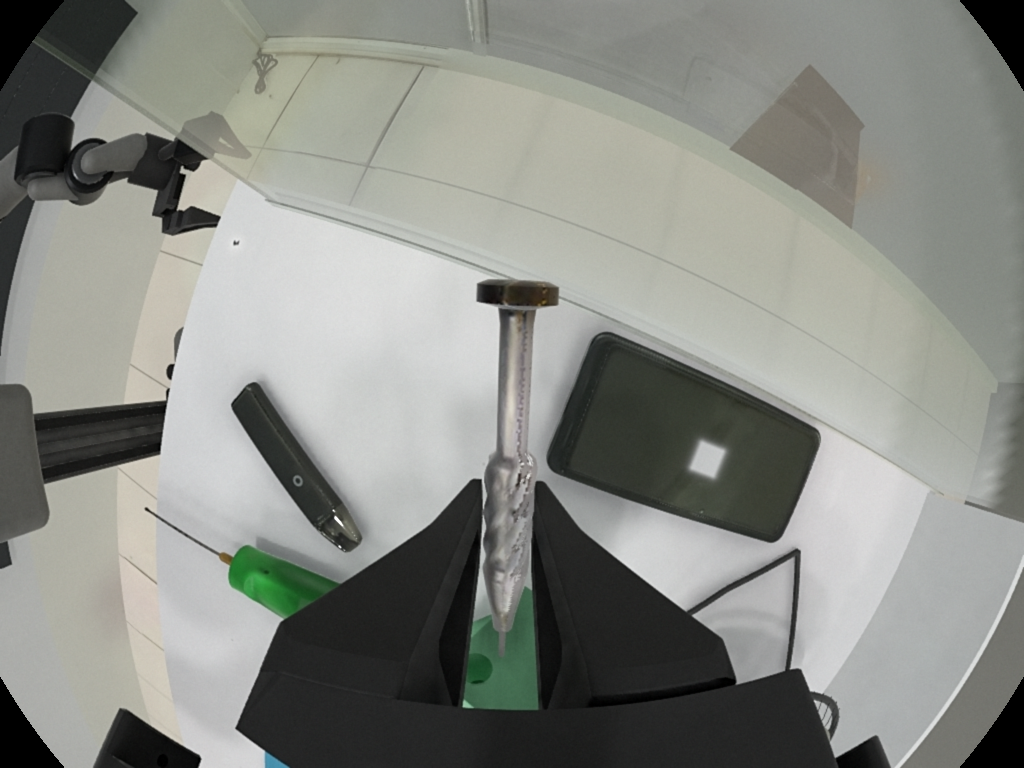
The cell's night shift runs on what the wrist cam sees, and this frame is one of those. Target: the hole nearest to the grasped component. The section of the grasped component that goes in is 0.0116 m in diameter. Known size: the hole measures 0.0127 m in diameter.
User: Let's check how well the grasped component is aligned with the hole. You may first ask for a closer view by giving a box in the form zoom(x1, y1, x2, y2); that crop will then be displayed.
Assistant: zoom(440, 570, 570, 700)
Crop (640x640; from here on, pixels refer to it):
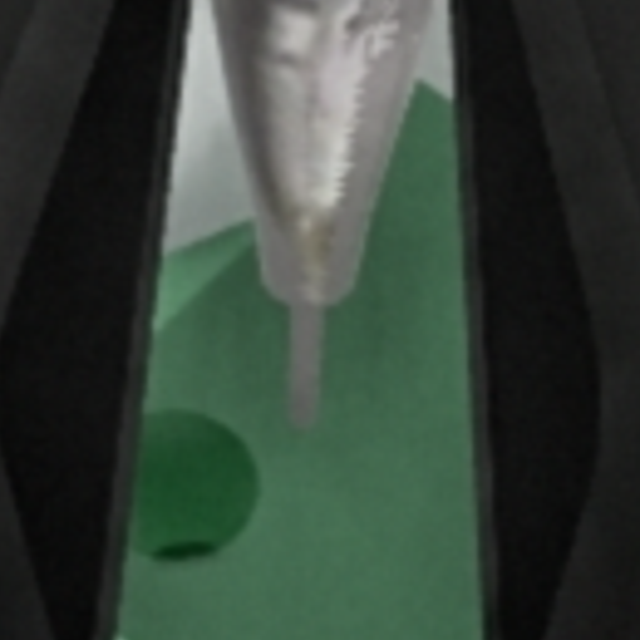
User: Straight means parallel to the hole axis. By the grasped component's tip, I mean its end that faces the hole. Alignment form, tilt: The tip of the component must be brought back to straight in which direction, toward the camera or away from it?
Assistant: The tip must be brought back 15° away from the camera.
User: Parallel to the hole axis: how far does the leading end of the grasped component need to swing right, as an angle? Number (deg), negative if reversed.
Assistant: 2
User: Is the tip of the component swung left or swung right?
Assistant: It's swung left.
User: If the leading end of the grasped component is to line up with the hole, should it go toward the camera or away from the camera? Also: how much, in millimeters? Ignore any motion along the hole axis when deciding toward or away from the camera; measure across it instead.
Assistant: 4.6 mm toward
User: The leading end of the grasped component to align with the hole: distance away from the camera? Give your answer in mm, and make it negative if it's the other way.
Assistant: -4.6
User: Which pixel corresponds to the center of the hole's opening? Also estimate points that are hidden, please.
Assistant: (173, 484)
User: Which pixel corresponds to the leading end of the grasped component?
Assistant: (302, 418)
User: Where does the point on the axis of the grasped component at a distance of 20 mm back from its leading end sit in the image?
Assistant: (309, 256)
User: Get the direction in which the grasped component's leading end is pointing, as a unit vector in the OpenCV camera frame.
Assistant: [-0.04, 0.96, 0.28]
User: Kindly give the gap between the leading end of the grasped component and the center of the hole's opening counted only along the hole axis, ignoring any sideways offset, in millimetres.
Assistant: 1.1
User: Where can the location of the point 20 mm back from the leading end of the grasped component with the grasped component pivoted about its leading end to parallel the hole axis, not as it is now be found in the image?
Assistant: (303, 320)
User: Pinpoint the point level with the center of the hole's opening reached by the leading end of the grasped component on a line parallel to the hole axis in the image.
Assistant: (302, 422)
